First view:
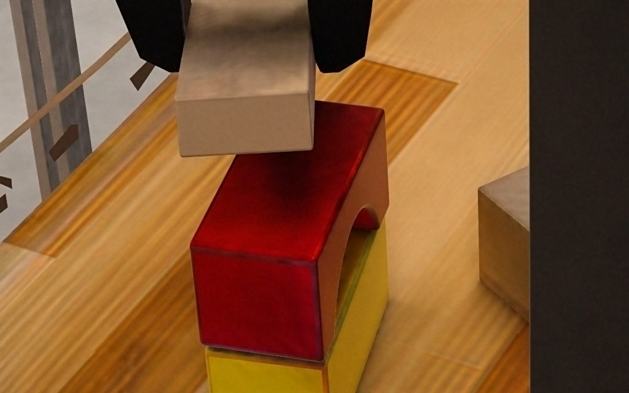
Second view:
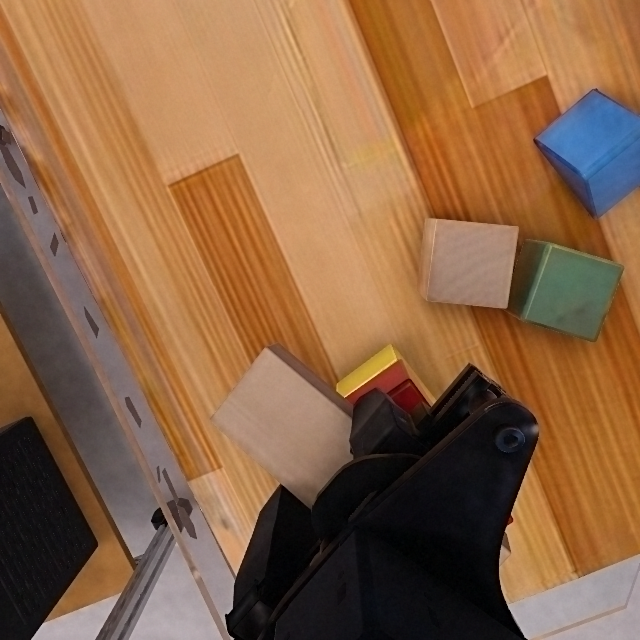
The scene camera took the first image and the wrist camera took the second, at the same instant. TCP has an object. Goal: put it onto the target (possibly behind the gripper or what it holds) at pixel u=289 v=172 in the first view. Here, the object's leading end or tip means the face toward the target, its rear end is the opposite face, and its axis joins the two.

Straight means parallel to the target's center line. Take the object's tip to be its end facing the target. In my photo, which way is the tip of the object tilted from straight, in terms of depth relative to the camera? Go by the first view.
Toward the camera

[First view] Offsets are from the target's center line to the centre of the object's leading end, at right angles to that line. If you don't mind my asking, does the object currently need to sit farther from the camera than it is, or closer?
closer

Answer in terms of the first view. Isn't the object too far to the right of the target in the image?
No

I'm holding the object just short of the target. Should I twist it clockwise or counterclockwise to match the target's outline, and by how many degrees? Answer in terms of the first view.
Clockwise, 16 degrees.
